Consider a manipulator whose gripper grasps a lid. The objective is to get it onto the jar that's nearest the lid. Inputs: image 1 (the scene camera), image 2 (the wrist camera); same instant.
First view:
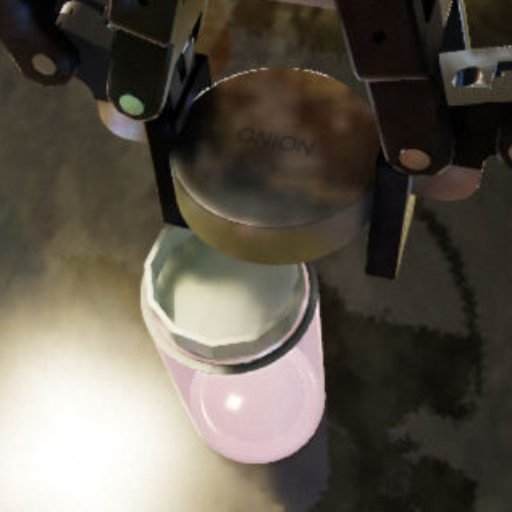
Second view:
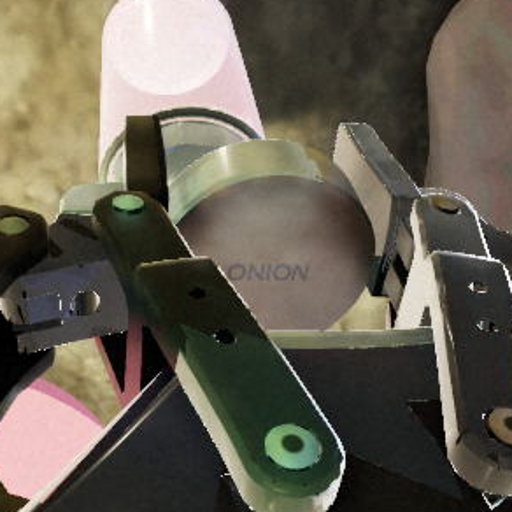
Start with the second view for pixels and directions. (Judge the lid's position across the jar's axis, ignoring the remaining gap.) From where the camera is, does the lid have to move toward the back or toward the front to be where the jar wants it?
back
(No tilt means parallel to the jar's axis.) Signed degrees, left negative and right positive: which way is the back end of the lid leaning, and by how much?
+2°
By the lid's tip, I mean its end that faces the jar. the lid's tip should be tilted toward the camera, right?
yes
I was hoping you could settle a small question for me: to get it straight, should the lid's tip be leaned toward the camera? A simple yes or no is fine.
Yes
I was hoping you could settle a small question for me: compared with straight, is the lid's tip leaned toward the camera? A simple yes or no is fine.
No
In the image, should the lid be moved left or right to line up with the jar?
Left
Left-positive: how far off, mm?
-13.4 mm
